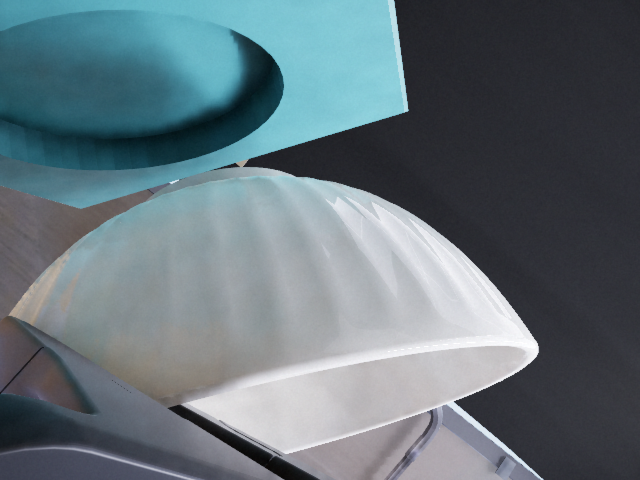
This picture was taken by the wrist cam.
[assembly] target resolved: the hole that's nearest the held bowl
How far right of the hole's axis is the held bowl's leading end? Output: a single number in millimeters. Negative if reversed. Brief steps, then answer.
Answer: Leading end at (227,220), hole at (131,111)
Gap along the axis ≈ 24.9 mm
Pushed straight in, it lands at (213,146)
Its miss has a component of 73.7 px right
Scale that way ≈ 3.57 px/mm
Offset = 73.7 / 3.57 = 20.6 mm
Answer: 20.6
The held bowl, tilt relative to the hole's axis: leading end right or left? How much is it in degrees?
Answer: right, 1°
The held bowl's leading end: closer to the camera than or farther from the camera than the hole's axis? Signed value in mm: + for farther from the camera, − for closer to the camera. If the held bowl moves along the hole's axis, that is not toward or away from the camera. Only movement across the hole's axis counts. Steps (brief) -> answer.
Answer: Leading end at (227,220), hole at (131,111)
Gap along the axis ≈ 24.9 mm
Pushed straight in, it lands at (213,146)
Its miss has a component of 44.6 px farther from the camera
Scale that way ≈ 1.5 px/mm
Offset = 44.6 / 1.5 = 29.7 mm
Answer: 29.7
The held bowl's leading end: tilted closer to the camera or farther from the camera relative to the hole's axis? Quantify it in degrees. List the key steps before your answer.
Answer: If it were straight, the held bowl would be seen about 76° from end-on
It's seen about 61° from end-on
Its back end leans 76 - 61 = 15° closer to the camera, so its leading end points farther from the camera
Answer: farther, 15°
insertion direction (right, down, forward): [-0.22, -0.96, 0.18]
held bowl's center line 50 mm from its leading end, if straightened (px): (259,382)
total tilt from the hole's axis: 15°
